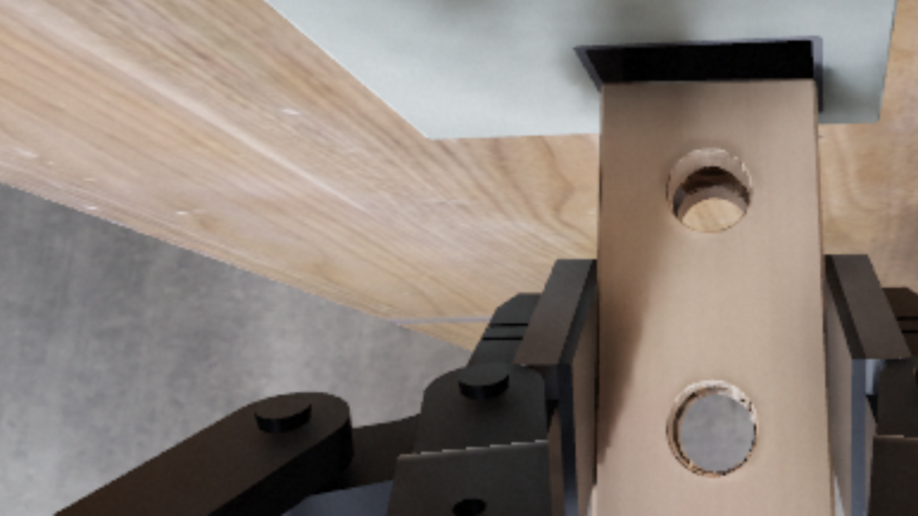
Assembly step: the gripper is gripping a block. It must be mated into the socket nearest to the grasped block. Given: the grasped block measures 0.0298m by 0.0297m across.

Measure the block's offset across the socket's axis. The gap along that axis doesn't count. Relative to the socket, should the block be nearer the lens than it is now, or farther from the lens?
Nearer

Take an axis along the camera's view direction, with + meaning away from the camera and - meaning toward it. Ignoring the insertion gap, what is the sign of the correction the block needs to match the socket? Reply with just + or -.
-

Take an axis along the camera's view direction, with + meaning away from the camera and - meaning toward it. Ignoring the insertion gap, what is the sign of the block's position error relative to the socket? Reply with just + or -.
+
